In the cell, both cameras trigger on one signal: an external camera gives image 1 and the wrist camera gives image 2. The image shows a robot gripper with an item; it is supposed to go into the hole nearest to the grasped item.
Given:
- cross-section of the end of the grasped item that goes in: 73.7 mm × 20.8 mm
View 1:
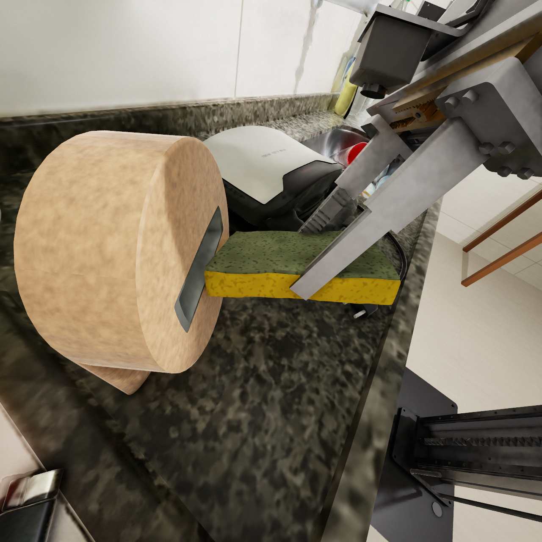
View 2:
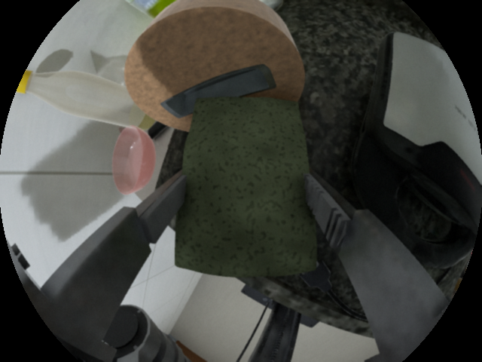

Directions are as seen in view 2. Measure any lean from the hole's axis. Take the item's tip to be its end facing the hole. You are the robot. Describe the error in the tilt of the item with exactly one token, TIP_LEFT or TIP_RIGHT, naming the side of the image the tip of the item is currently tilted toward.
TIP_RIGHT

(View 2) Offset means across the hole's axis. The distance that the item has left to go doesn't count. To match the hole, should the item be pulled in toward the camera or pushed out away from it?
Pulled in

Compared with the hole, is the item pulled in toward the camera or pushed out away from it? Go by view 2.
Pushed out

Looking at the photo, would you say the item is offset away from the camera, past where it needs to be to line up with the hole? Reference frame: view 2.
Yes

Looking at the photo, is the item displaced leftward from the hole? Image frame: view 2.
No

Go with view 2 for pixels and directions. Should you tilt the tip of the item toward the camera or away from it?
toward

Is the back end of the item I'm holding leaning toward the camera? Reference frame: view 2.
Yes.

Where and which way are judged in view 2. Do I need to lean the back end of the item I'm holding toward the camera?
No.

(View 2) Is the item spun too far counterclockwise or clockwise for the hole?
Clockwise

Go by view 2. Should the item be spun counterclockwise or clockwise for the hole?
Counterclockwise
